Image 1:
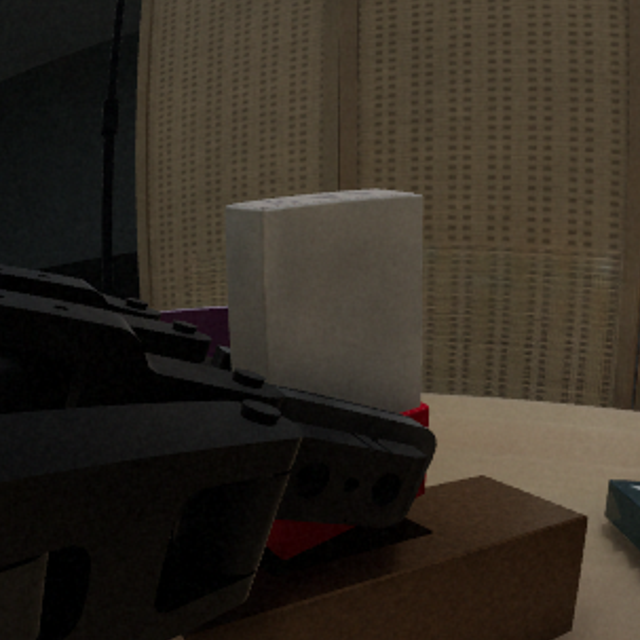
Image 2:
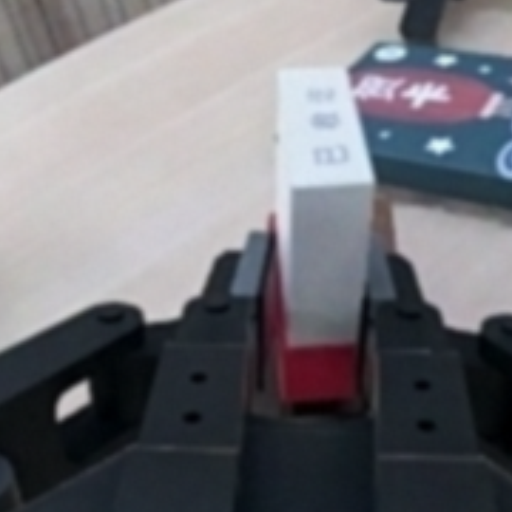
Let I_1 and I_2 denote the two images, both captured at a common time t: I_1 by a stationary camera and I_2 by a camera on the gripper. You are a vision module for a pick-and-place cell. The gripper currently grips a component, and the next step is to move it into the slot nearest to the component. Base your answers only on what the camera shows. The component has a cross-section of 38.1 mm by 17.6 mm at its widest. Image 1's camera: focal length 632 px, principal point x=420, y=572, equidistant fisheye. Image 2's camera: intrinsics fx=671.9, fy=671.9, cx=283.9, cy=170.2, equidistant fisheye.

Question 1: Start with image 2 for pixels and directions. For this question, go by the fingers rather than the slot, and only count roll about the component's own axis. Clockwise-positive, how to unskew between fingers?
+7.0°
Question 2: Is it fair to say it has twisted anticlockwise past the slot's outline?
Yes
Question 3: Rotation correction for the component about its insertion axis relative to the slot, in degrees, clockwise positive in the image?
+6.0
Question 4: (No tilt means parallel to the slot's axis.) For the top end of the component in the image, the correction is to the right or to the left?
left
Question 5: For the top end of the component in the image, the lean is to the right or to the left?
right
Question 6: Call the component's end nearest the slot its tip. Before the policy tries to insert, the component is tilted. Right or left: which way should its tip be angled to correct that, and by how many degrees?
Right, 9.7 degrees
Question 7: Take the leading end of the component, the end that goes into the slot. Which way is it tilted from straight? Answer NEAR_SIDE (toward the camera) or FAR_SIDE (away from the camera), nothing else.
FAR_SIDE
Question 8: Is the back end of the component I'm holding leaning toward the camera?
Yes.
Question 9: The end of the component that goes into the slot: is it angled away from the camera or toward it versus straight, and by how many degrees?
Away from the camera, 9.7°
